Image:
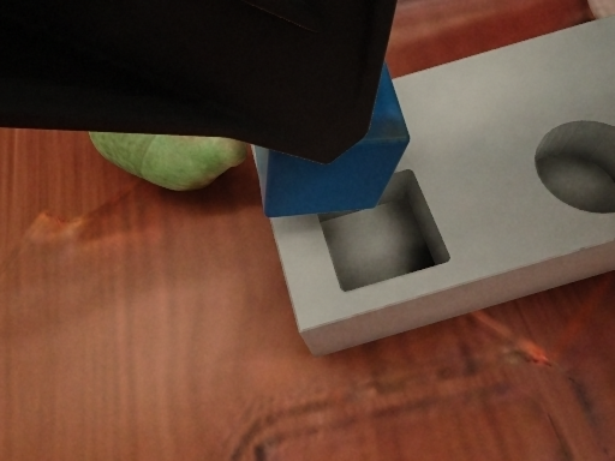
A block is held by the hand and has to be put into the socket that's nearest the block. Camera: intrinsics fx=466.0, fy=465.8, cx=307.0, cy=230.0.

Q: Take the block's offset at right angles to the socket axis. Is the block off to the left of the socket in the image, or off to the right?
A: It's off to the left.

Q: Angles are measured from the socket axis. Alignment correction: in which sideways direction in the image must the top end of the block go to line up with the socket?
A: Left

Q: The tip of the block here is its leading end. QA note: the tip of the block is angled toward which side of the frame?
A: Left

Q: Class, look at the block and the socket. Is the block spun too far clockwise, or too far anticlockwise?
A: clockwise

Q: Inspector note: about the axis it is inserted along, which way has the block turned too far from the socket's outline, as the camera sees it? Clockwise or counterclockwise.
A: clockwise

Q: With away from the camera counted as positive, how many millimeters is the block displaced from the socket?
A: 14.4 mm

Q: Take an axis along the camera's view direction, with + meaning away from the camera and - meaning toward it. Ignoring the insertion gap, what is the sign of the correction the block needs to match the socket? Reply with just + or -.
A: -

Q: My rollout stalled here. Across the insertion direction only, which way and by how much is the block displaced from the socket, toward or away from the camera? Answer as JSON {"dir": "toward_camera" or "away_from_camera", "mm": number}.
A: {"dir": "away_from_camera", "mm": 14.4}
